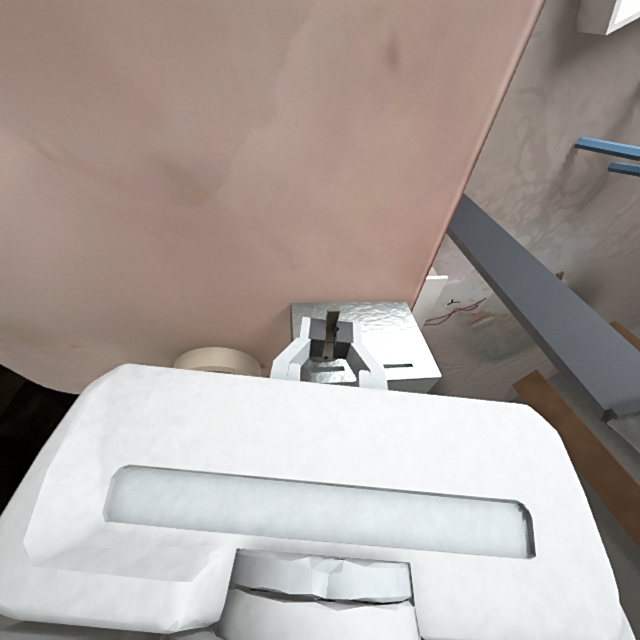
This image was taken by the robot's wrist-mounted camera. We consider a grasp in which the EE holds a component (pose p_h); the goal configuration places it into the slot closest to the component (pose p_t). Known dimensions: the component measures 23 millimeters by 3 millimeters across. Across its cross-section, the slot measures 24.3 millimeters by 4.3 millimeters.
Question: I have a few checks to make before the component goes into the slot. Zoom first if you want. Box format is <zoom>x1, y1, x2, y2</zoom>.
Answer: <zoom>270, 280, 380, 390</zoom>
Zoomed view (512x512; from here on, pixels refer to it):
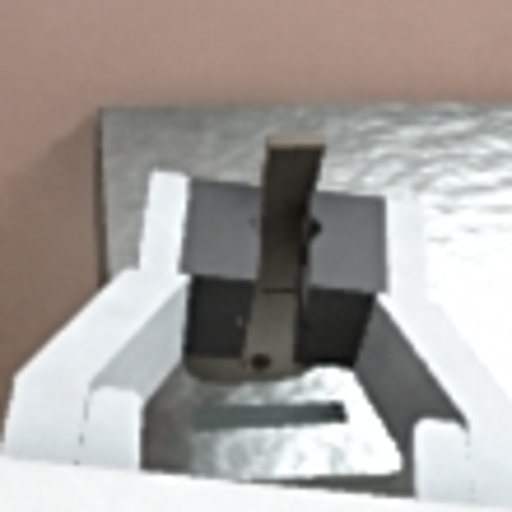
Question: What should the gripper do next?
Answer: Move the component 4 mm right and 5 mm toward the camera. Then guide it straight in.
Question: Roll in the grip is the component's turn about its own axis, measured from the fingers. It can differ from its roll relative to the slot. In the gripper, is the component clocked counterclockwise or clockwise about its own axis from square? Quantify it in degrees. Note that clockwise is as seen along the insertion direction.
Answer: 11° counterclockwise
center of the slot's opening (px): x=270, y=415
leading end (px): x=251, y=375
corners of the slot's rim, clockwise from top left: x=191, y=407, x=345, y=400, x=350, y=424, x=193, y=432
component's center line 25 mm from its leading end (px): x=269, y=280
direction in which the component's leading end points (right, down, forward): [-0.09, 0.65, 0.75]
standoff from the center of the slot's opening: 2 mm
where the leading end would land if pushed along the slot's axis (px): x=249, y=382
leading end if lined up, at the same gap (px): x=272, y=409
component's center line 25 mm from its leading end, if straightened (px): x=271, y=279
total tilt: 1°
